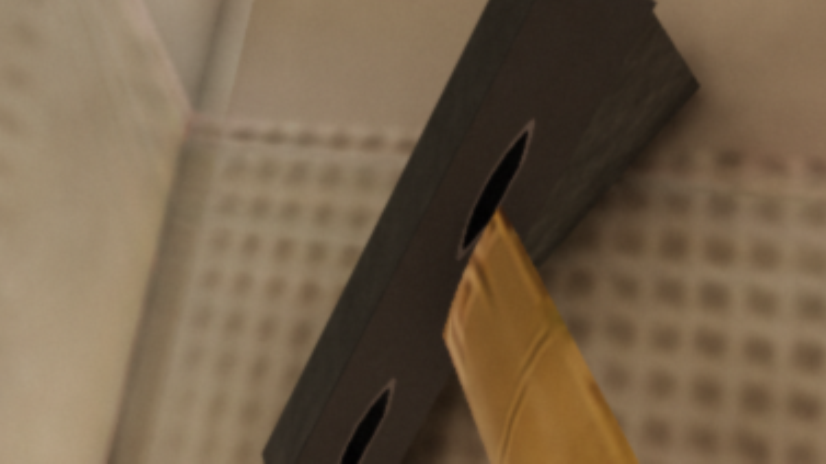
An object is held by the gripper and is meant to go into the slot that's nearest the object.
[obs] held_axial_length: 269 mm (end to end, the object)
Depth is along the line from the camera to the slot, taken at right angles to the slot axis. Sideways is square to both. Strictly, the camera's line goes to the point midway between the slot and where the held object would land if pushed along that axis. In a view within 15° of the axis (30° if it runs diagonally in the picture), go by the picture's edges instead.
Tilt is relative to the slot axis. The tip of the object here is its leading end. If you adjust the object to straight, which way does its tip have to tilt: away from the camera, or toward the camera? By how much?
Toward the camera, 13 degrees

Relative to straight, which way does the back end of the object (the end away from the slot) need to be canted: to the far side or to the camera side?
Far side

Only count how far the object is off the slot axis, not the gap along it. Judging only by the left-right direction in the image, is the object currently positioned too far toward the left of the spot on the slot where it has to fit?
Yes

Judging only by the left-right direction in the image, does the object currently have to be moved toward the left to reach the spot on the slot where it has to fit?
No
